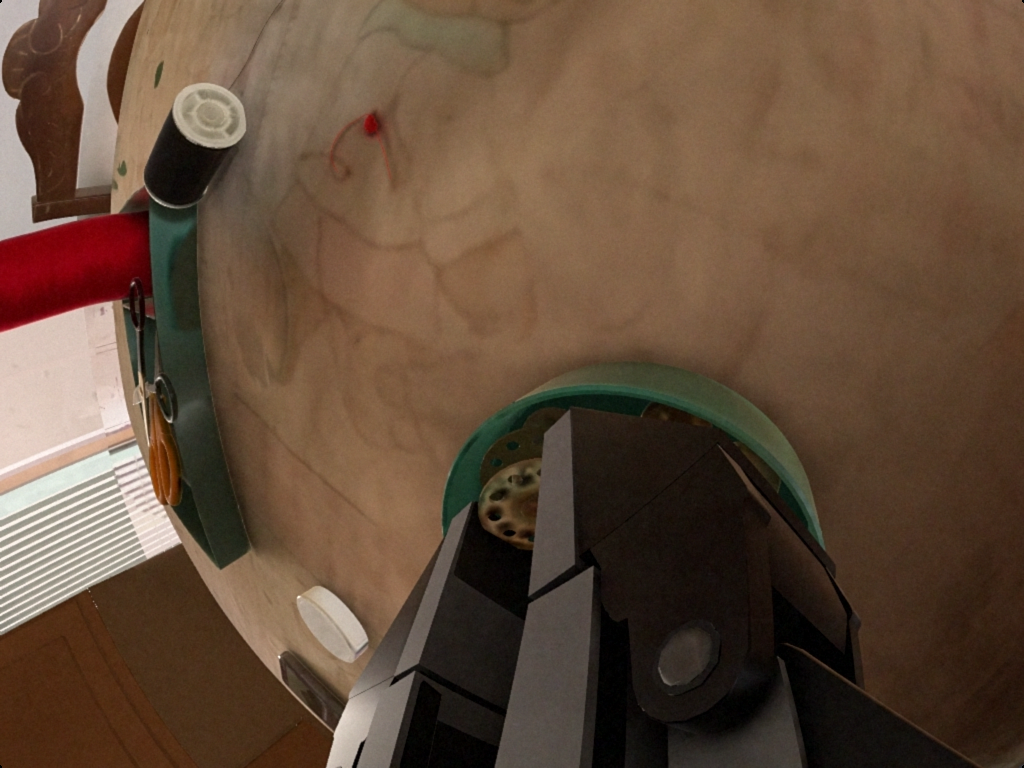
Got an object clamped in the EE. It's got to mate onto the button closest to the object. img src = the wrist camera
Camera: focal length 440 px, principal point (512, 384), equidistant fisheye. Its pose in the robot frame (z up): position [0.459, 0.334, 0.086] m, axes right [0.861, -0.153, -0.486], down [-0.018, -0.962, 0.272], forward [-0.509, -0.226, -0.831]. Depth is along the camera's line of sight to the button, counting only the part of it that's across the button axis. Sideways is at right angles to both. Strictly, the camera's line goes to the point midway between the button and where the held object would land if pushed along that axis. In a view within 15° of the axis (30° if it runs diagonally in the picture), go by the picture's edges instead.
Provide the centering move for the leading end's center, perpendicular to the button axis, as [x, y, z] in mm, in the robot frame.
[-2.4, -1.3, 0.0]
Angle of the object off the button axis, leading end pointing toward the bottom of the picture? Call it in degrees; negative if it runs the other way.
-29
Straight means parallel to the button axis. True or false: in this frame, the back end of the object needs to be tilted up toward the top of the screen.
True
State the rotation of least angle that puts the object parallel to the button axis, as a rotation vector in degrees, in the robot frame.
[-13, -29, 0]
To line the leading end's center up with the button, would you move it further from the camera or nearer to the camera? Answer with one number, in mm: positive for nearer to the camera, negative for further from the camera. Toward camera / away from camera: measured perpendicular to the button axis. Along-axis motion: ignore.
-3
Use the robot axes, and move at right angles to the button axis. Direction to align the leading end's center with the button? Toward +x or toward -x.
-x
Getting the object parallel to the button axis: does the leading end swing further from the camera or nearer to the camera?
Nearer
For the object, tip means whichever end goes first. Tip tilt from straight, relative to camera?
14° away from the camera.
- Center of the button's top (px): (554, 447)
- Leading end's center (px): (534, 471)
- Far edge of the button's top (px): (531, 470)
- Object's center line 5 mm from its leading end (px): (536, 488)
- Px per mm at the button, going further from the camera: 3.8
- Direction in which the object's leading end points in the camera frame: [-0.03, -0.44, 0.90]
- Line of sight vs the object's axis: 38°
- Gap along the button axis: 14 mm
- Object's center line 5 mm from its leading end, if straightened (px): (521, 483)
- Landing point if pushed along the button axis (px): (563, 442)
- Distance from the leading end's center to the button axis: 3 mm
